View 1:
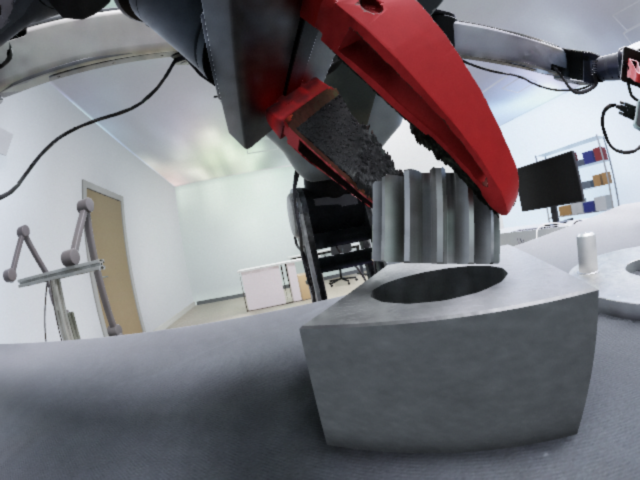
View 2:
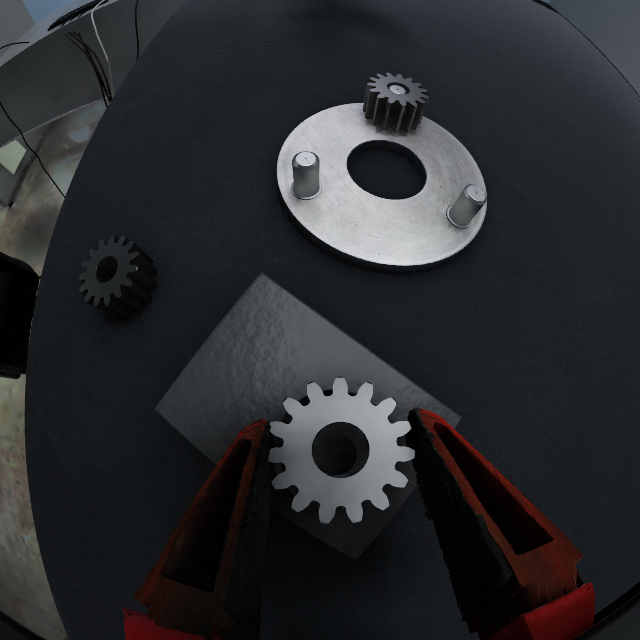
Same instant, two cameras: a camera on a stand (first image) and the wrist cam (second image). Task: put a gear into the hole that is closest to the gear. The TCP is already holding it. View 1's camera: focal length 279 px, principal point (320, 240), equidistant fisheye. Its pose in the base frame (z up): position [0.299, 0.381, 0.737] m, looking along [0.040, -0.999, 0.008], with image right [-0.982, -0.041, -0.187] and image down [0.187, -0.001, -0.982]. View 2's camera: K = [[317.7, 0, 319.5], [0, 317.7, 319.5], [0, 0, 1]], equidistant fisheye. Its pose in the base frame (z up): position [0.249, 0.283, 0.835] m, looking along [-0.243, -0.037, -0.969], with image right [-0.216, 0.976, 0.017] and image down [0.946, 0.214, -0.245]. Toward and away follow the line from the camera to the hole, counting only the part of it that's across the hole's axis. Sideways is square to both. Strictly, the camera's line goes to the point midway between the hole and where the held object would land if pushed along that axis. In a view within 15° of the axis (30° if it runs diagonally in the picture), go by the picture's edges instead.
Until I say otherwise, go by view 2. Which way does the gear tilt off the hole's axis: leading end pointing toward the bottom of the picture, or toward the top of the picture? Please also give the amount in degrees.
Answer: 13 degrees down

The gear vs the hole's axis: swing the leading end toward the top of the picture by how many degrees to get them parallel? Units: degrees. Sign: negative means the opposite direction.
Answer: +13

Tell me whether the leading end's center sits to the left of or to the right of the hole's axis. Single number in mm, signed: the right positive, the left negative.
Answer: +0.1

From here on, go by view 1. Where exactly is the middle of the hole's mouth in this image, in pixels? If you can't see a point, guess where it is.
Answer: (438, 281)

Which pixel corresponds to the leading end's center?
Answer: (435, 262)

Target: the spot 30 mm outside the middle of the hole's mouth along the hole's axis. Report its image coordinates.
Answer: (422, 191)

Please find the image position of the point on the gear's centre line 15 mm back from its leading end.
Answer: (435, 216)

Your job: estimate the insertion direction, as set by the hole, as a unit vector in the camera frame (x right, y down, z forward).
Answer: [0.19, 0.98, -0.01]

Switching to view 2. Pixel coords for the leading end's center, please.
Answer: (335, 454)

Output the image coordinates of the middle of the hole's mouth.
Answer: (333, 450)

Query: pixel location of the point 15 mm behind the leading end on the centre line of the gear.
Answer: (338, 451)

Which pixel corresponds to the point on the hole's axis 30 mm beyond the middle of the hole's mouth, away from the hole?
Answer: (340, 467)

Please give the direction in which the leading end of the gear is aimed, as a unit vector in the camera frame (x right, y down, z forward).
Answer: [-0.01, 0.46, 0.89]

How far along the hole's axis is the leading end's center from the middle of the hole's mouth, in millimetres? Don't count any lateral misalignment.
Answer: 6.6 mm

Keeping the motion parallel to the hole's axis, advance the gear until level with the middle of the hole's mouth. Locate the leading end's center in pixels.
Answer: (334, 451)

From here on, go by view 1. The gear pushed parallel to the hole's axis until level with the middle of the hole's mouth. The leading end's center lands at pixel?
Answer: (438, 281)
